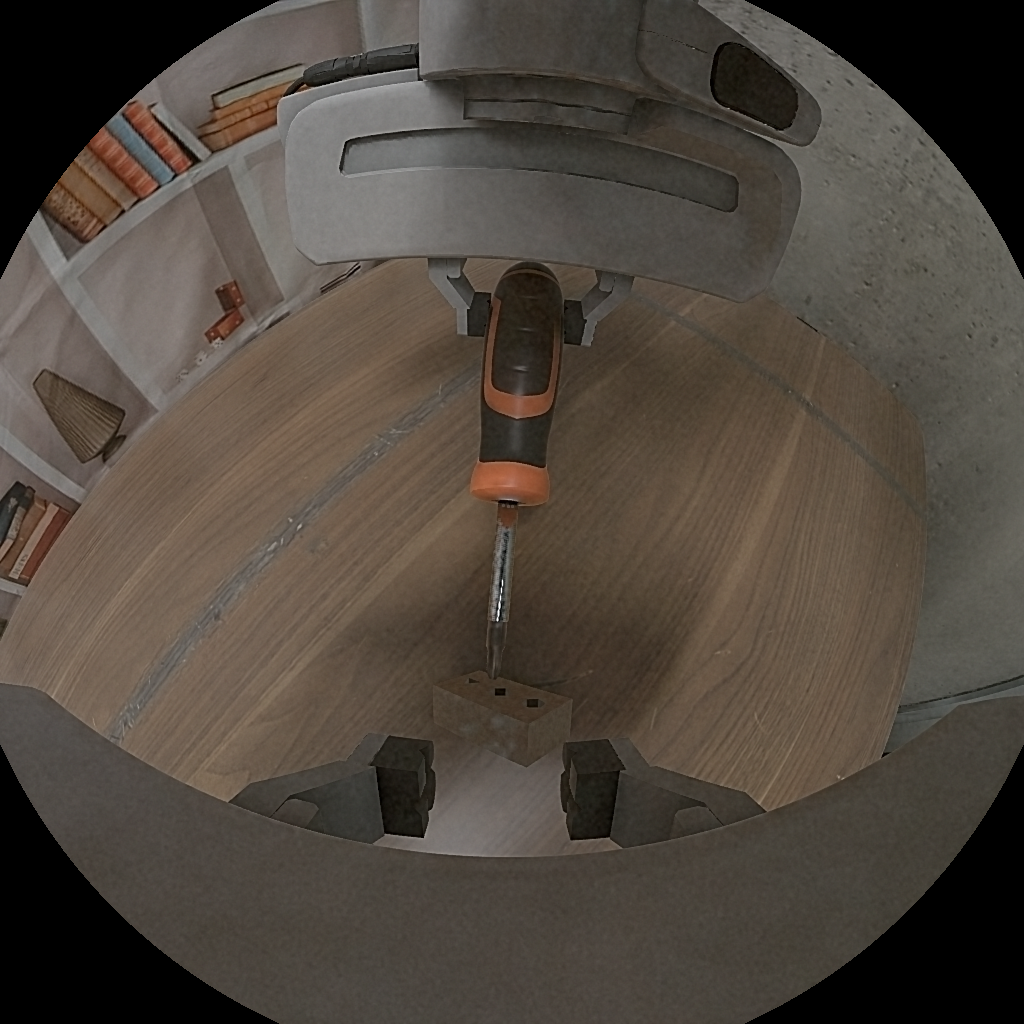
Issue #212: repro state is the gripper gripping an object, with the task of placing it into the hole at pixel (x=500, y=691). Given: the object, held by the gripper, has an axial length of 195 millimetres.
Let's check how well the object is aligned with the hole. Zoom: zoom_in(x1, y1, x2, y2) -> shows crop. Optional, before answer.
zoom_in(440, 580, 580, 720)
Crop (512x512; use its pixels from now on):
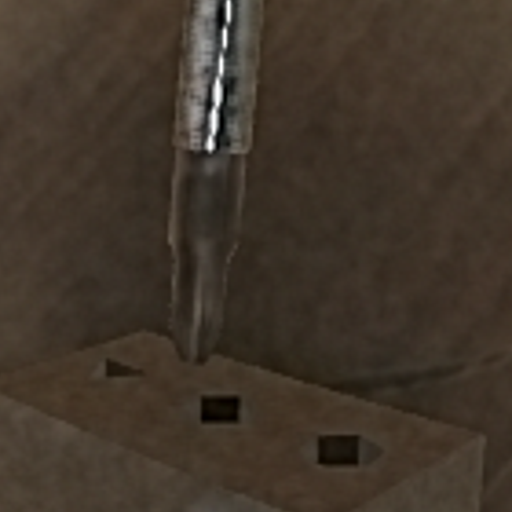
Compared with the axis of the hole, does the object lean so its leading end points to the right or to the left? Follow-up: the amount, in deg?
4° left
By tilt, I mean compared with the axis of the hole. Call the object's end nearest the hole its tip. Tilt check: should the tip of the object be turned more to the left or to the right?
right
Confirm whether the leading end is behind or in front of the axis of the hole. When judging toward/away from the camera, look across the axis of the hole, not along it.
in front
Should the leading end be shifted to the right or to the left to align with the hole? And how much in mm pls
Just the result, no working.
3.2 mm right
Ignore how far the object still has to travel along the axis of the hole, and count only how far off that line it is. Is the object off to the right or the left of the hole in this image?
The left
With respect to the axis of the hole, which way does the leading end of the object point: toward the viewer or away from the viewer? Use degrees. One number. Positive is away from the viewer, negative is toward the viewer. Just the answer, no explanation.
-5
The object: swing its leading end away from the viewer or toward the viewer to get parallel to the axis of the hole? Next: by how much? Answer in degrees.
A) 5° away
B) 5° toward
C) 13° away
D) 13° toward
A
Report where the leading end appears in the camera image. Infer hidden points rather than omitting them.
(192, 363)
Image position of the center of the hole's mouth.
(220, 409)
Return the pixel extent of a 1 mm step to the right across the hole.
8.7
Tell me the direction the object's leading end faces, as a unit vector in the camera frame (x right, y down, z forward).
[-0.09, 0.98, -0.16]
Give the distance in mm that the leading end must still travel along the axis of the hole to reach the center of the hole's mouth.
8.1 mm
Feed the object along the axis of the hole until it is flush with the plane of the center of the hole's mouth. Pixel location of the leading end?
(191, 429)
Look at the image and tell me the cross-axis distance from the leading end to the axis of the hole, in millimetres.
6.7
